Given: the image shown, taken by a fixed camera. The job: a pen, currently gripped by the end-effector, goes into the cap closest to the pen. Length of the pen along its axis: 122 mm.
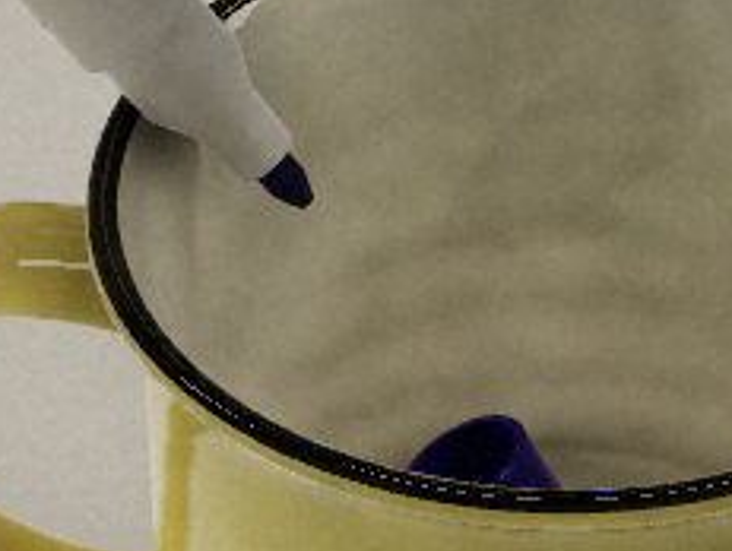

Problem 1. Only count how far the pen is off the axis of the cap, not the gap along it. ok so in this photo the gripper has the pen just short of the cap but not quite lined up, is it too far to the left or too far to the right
too far to the right
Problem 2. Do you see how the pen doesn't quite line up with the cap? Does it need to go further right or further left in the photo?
It needs to go further left.
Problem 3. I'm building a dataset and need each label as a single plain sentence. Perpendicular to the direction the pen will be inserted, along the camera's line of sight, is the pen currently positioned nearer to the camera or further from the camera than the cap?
It is positioned further from the camera.
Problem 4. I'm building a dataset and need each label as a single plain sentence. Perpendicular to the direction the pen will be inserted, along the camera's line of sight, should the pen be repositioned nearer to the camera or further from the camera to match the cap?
It should be repositioned nearer to the camera.
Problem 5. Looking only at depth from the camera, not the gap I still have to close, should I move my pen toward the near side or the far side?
Toward the near side.
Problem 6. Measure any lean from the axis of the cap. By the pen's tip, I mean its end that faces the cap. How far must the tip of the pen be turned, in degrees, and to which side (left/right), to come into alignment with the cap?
8 degrees, left
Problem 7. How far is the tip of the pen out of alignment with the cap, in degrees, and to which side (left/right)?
8 degrees, right
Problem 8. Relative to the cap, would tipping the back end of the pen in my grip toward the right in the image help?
Yes
